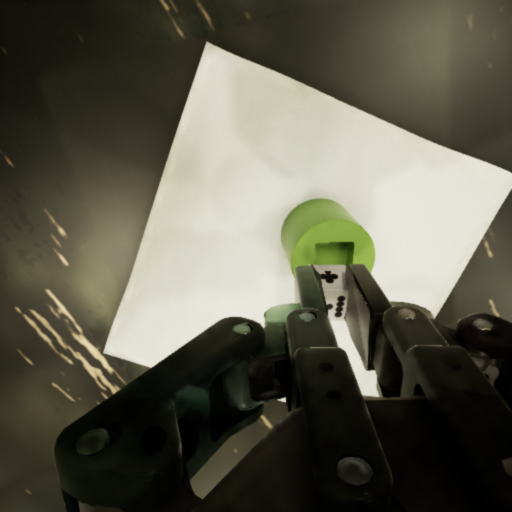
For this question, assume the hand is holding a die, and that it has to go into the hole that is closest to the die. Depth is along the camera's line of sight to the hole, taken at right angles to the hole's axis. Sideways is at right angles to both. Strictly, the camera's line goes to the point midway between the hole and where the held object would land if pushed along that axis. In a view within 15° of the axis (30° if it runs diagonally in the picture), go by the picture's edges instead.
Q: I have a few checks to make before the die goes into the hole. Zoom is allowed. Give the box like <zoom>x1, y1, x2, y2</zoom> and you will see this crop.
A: <zoom>230, 190, 380, 340</zoom>
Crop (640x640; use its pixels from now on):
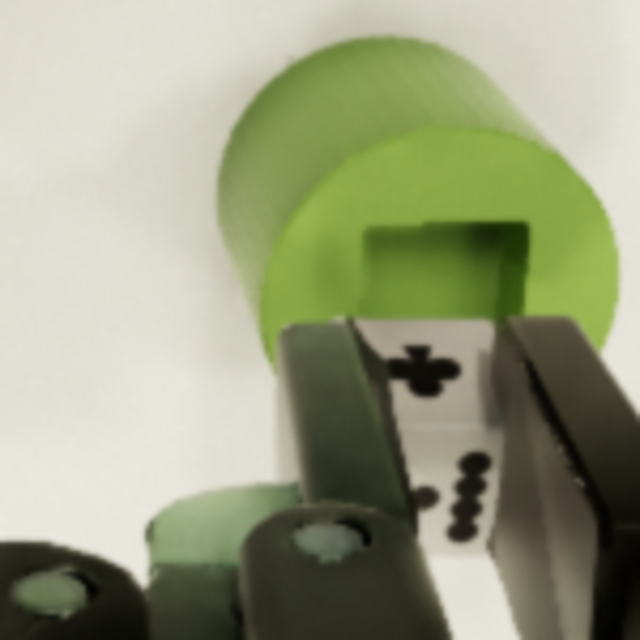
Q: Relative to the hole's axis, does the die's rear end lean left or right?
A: left
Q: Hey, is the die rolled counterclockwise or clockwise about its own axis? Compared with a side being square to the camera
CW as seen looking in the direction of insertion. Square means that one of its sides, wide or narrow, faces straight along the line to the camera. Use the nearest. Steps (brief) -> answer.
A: Across its leading end, its midline runs from [316, 379] to [482, 379]
Square to the camera, that would run from [317, 396] to [482, 363]
So it's rolled about 15° clockwise
Answer: clockwise
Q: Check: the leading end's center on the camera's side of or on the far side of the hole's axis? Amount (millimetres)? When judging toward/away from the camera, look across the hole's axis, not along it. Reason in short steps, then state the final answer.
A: Leading end at [399, 379], hole at [442, 302]
Gap along the axis ≈ 17.5 mm
Pushed straight in, it lands at [360, 304]
Its miss has a component of 38.1 px towards the camera
Scale that way ≈ 8.74 px/mm
Offset = 38.1 / 8.74 = 4.4 mm
Answer: 4.4 mm to the camera's side
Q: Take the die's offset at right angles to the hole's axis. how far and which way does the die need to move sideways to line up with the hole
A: 7.4 mm right
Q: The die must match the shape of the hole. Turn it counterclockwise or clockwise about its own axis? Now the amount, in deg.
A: 1° counterclockwise
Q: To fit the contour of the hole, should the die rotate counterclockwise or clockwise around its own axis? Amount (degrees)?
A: 1° counterclockwise
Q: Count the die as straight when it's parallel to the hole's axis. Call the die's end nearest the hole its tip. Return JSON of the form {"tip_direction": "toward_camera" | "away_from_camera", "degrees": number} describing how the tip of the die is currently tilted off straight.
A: {"tip_direction": "toward_camera", "degrees": 11}
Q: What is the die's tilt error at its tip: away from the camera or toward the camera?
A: The tip is off by 11° toward the camera.
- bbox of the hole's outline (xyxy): [356, 219, 531, 383]
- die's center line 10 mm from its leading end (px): [415, 453]
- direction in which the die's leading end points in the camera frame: [-0.02, -0.62, 0.79]
